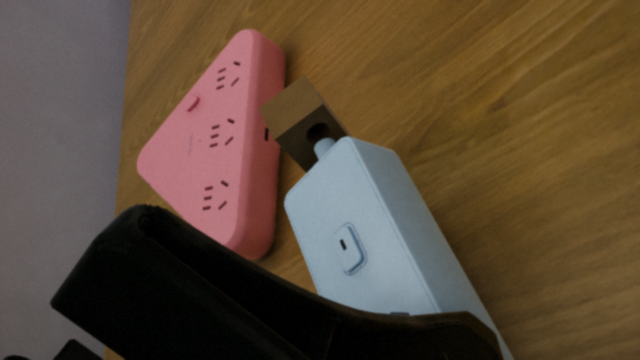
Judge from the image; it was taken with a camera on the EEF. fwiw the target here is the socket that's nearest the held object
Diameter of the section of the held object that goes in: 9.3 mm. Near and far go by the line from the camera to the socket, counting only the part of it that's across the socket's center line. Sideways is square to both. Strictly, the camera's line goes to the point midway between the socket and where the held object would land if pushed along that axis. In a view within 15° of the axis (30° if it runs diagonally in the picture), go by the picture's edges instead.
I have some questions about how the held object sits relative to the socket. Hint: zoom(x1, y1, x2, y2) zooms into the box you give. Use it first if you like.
zoom(270, 80, 390, 200)
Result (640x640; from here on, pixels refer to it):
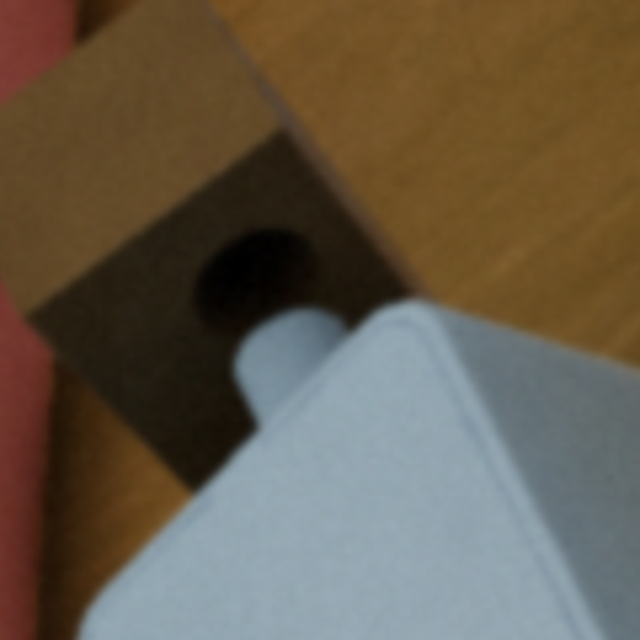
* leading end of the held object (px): (288, 345)
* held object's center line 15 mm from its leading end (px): (358, 493)
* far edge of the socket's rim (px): (282, 327)
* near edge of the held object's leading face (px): (269, 315)
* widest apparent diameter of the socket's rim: 137 px
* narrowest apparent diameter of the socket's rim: 100 px
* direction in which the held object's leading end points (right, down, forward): [-0.35, -0.77, 0.53]
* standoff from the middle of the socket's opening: 3.0 mm
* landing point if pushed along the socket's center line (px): (274, 322)
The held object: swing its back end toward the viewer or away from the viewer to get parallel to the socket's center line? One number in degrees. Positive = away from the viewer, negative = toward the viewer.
-11
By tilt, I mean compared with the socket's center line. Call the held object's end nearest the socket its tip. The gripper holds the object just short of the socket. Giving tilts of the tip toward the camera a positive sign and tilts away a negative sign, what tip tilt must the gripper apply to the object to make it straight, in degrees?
-11°
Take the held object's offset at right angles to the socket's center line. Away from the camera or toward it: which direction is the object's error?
Away from the camera.
